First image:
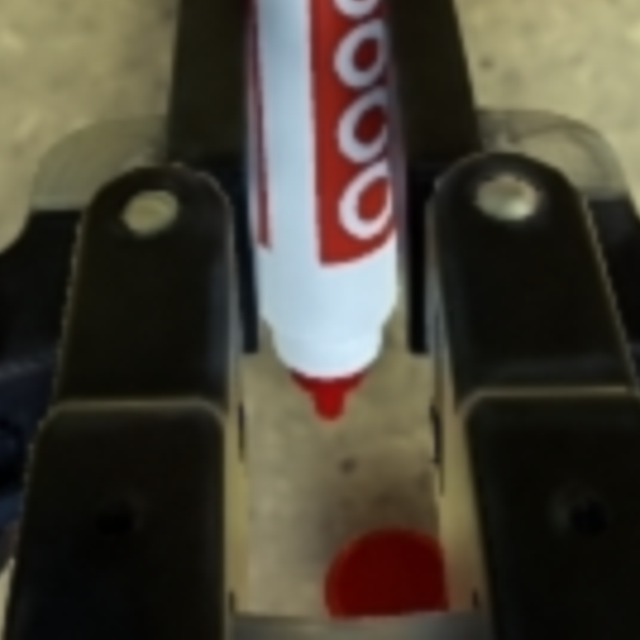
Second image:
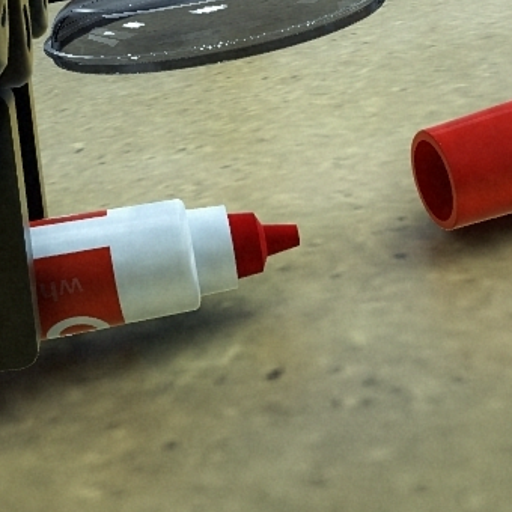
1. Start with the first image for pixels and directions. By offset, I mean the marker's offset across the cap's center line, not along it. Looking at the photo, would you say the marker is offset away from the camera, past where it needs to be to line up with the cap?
Yes
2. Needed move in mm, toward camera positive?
0.9 mm
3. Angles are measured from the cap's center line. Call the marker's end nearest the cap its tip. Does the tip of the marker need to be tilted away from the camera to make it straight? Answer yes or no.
no
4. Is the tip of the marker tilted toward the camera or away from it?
away
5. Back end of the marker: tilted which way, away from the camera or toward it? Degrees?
Toward the camera, 5°
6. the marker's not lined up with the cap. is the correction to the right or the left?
to the right
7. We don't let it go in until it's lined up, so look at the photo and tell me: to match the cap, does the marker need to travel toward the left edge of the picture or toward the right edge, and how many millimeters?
Toward the right edge, 3.0 mm
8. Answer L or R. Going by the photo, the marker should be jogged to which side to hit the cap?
R
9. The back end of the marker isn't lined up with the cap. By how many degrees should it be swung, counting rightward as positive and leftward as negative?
-8°
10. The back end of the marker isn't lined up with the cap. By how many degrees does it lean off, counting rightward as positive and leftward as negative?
+8°
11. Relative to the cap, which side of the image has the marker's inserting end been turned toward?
Left
